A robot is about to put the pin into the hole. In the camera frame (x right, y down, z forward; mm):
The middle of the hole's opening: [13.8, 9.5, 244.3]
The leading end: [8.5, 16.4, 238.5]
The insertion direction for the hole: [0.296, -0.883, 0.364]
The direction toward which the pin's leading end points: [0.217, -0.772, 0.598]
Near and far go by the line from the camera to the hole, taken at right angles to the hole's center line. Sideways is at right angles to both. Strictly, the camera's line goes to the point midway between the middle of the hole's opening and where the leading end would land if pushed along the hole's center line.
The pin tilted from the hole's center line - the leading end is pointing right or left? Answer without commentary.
Left

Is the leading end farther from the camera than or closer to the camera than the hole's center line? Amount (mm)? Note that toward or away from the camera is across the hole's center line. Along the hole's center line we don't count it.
Closer, 2.6 mm

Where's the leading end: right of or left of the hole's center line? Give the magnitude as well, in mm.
Left, 2.7 mm

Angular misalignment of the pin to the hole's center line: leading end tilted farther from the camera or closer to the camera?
Farther
